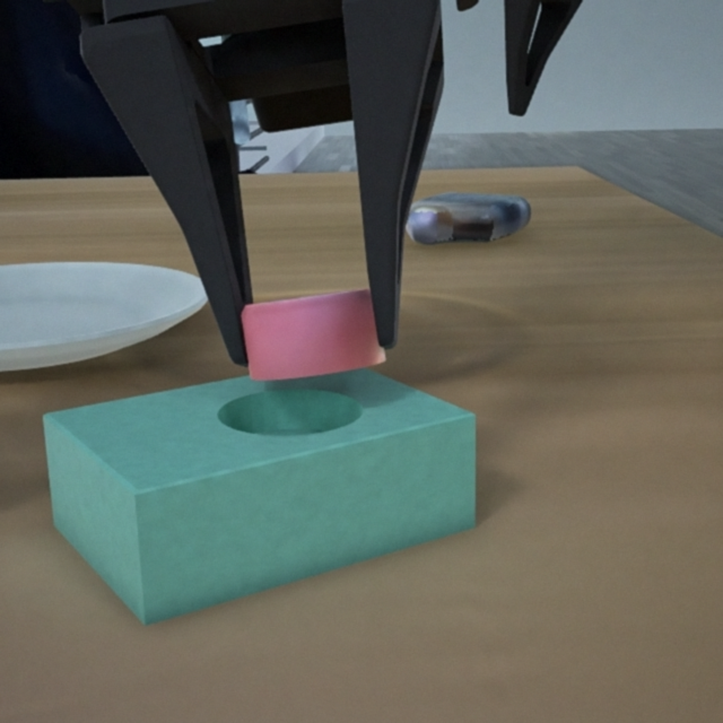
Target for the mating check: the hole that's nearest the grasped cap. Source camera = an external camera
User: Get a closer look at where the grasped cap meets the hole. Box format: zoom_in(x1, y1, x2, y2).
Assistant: zoom_in(150, 140, 520, 510)
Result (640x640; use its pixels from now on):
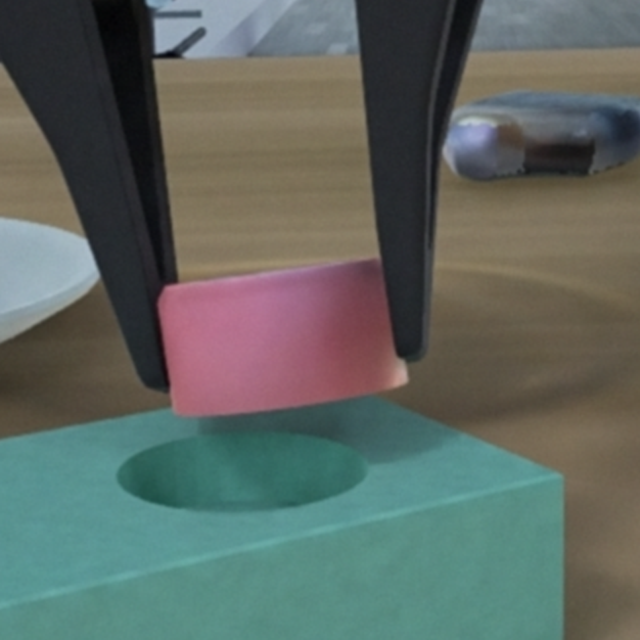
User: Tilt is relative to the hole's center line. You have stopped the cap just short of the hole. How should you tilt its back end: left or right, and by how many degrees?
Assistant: Right, 6°
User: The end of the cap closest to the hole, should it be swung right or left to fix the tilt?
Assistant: It should be swung left.
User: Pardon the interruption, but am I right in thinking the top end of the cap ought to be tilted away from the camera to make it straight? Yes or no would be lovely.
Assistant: No
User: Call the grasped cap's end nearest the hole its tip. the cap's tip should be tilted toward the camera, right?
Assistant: no
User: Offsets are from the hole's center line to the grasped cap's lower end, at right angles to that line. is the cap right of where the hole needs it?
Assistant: yes
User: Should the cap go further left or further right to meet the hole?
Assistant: left
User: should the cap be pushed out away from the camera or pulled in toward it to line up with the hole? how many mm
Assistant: pulled in toward the camera, 6 mm
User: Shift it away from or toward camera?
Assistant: Toward
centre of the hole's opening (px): [242, 469]
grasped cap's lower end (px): [291, 396]
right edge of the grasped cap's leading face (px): [410, 379]
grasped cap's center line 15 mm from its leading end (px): [275, 286]
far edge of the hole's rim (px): [243, 431]
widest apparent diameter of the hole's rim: 252 px
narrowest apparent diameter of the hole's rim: 80 px
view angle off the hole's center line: 72°
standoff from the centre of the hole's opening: 8 mm
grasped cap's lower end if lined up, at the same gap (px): [240, 410]
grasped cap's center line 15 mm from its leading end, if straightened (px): [287, 288]
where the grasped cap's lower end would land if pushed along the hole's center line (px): [293, 454]
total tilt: 13°
